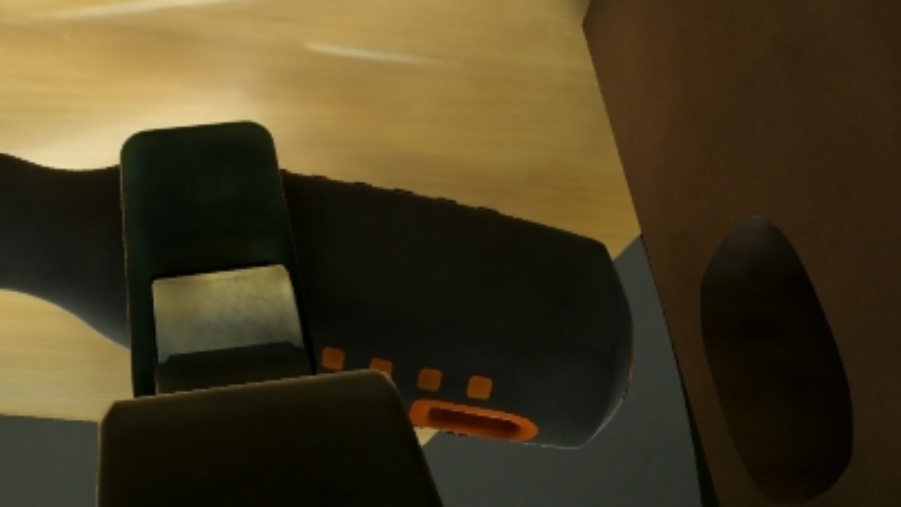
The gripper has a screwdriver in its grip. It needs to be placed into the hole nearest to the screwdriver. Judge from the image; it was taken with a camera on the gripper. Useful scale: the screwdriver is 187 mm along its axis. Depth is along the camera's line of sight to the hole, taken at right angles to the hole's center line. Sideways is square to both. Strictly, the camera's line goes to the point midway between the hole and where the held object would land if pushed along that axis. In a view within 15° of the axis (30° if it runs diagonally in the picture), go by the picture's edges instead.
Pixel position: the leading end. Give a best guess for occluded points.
(626, 351)
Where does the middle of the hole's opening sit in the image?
(764, 357)
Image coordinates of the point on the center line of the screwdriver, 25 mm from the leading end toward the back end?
(447, 314)
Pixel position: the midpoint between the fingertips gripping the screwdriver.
(196, 192)
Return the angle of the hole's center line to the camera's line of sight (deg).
64
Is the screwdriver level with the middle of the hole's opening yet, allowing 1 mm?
no
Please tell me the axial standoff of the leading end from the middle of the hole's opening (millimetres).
17
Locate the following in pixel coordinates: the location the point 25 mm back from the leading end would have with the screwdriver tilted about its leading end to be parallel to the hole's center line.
(447, 347)
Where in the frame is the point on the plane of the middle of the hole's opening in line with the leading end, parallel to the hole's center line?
(749, 354)
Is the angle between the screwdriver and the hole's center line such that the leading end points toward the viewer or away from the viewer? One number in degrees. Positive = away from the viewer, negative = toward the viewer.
-2
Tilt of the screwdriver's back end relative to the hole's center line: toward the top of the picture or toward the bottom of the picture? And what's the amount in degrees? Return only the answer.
11° up
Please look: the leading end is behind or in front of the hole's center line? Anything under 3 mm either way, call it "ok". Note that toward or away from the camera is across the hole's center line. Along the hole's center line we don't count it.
behind
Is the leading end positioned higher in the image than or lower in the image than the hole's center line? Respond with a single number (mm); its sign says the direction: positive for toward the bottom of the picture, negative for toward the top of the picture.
0
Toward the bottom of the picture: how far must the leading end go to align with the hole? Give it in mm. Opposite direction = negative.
0
